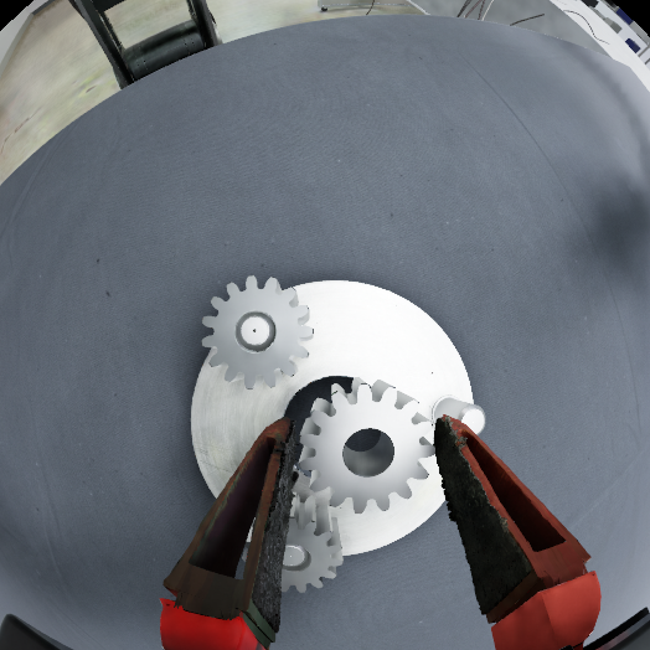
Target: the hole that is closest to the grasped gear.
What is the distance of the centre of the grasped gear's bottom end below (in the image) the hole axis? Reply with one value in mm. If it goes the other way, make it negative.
-5.1

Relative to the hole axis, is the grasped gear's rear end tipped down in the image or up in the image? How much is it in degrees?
0.9° down

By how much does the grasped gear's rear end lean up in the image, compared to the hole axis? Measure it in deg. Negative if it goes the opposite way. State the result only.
-0.9

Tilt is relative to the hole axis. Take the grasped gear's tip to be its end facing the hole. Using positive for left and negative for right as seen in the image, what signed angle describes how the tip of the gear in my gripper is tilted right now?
-3.8°
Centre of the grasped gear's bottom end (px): [361, 432]
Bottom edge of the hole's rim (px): [336, 483]
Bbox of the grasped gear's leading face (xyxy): [305, 376, 415, 483]
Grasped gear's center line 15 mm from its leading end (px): [365, 443]
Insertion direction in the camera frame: [-0.04, 0.05, 1.00]
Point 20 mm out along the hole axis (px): [341, 443]
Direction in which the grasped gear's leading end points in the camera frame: [0.03, 0.03, 1.00]

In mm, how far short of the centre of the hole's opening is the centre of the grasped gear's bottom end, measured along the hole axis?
Can't tell exactly from nearly end-on: probably 20 to 35 mm. A look from the side would settle it.
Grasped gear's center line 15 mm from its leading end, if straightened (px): [368, 442]
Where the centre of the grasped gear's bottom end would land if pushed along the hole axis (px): [352, 420]
